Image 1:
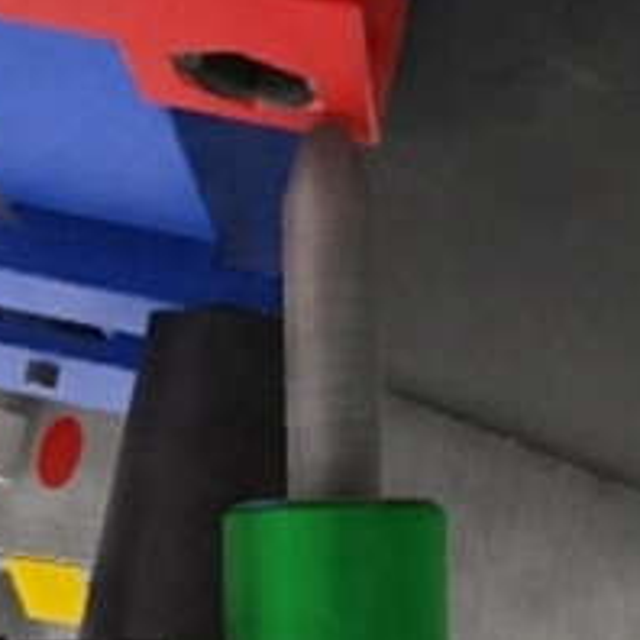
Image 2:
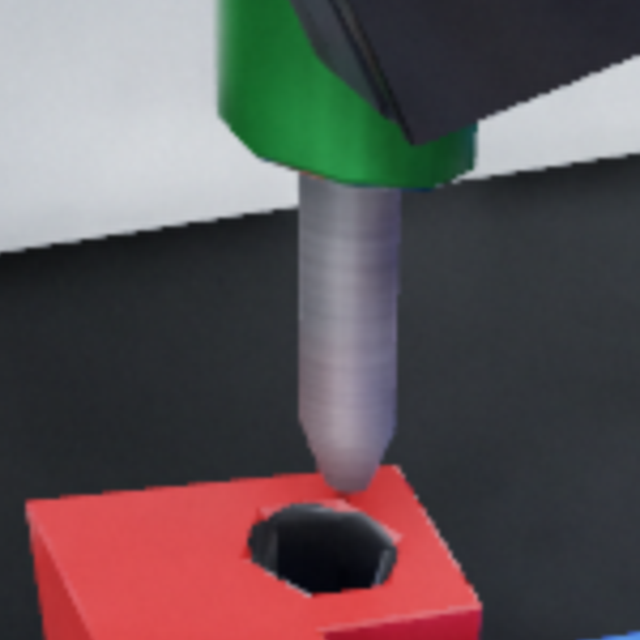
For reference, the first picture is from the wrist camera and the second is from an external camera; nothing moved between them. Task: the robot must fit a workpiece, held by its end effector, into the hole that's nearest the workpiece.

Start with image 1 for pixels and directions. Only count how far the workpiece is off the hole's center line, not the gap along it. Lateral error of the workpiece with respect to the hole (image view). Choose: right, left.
Right
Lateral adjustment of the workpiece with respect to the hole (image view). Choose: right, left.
Left
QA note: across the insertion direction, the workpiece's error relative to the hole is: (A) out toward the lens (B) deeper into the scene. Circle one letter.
B
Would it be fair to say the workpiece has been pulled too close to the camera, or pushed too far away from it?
pushed
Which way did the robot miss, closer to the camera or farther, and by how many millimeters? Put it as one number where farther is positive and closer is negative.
+2.5 mm
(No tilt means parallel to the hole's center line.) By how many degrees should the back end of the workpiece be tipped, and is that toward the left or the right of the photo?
13.7°, toward the left.
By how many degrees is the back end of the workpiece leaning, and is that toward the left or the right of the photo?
13.7°, toward the right.
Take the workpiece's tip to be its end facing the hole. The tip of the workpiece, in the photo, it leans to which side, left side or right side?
left
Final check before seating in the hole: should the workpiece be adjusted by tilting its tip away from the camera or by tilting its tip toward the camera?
It should be adjusted by tilting its tip 2.5° away from the camera.
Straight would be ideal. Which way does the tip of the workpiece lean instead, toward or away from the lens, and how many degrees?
Toward the lens, 2.5°
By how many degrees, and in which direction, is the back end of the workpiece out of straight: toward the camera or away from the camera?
2.5°, away from the camera
